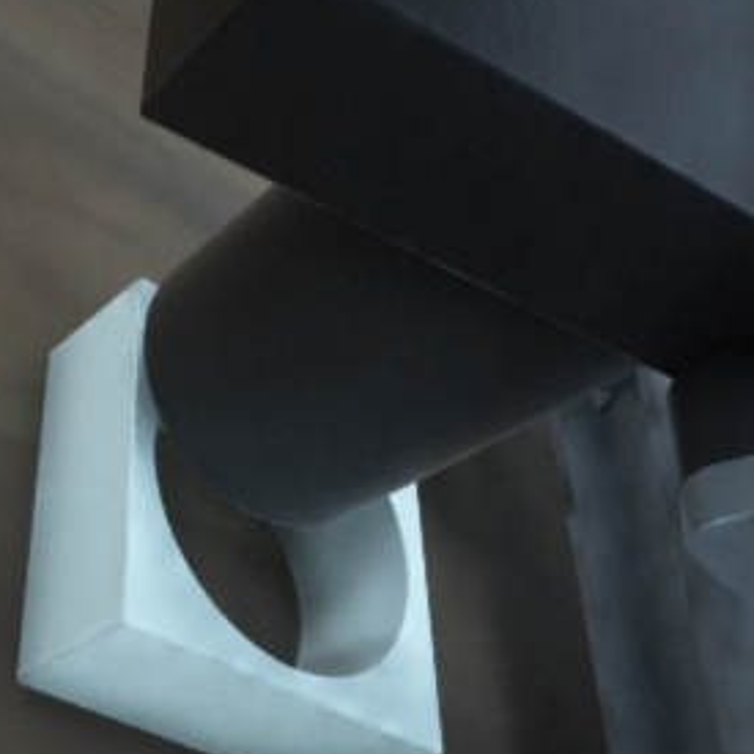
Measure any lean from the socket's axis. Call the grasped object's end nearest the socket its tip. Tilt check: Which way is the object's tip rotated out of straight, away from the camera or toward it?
The tip is rotated 9° away from the camera.
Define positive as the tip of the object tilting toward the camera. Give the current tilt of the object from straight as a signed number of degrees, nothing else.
-9
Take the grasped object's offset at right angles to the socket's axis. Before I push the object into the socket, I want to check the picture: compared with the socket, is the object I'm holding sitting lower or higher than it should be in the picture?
higher
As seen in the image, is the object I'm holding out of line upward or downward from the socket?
upward
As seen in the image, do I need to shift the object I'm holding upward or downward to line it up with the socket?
downward
